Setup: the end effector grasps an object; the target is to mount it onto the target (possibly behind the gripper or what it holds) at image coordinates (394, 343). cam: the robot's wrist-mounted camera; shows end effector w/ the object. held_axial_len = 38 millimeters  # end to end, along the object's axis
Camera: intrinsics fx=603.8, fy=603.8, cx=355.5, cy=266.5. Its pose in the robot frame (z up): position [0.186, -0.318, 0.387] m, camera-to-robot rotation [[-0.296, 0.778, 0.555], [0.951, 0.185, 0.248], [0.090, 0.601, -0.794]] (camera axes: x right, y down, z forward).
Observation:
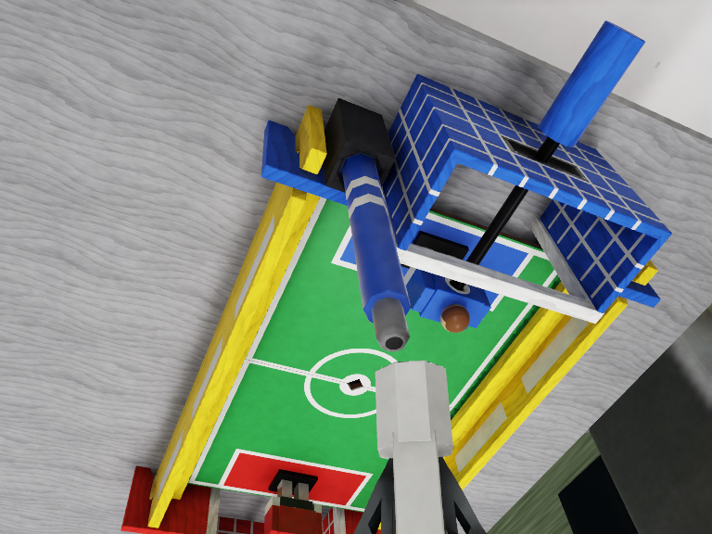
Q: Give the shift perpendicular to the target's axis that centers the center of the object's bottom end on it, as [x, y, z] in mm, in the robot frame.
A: [2.4, -1.4, 0.0]

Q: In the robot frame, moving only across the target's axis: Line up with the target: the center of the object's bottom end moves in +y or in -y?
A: -y

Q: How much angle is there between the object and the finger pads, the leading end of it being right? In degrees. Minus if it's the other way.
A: 0

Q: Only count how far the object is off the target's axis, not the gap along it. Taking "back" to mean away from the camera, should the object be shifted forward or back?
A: back

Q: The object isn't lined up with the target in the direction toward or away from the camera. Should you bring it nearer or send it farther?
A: Farther

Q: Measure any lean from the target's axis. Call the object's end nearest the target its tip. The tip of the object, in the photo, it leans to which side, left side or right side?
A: right

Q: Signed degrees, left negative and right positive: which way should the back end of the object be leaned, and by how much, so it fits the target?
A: +8°

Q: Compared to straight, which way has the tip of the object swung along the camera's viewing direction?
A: Toward the camera

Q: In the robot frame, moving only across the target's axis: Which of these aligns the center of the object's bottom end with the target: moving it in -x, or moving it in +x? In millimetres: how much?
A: +x, 2.4 mm
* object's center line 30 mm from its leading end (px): (419, 511)
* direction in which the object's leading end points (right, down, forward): [-0.01, -0.85, 0.52]
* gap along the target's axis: 12.3 mm
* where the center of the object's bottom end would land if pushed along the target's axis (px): (402, 337)
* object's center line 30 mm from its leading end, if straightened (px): (435, 489)
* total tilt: 22 degrees
